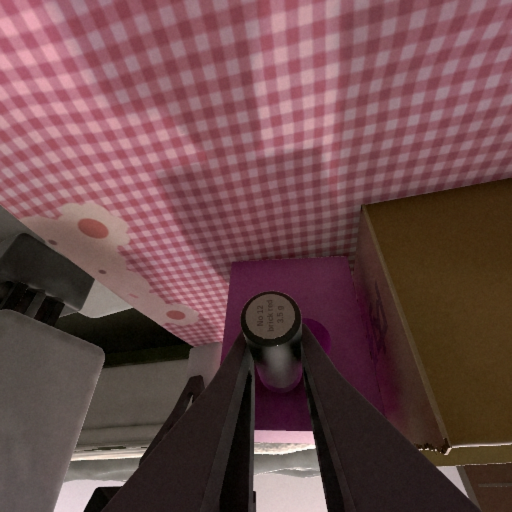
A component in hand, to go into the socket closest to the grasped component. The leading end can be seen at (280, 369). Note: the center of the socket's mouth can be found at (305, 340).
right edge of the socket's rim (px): (331, 341)
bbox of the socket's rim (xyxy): [280, 318, 331, 366]
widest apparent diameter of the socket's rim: 51 px
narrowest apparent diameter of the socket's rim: 47 px
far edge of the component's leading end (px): (280, 348)
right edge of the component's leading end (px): (302, 369)
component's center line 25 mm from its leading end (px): (276, 348)
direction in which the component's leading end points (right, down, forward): [0.13, 0.66, 0.74]
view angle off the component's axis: 19°
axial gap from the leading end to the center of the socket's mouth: 1.9 mm
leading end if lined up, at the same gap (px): (305, 339)
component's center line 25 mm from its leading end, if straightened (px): (277, 350)
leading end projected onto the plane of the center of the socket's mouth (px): (280, 370)
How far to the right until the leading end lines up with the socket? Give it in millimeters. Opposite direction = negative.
+13.1
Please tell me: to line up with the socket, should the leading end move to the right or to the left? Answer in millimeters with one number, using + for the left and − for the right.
-13.1
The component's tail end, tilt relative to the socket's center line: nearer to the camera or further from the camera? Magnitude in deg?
1° further
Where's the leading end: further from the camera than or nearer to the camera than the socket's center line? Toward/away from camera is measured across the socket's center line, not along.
nearer
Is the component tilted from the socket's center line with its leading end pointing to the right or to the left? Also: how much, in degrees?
1° right
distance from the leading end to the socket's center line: 20.2 mm
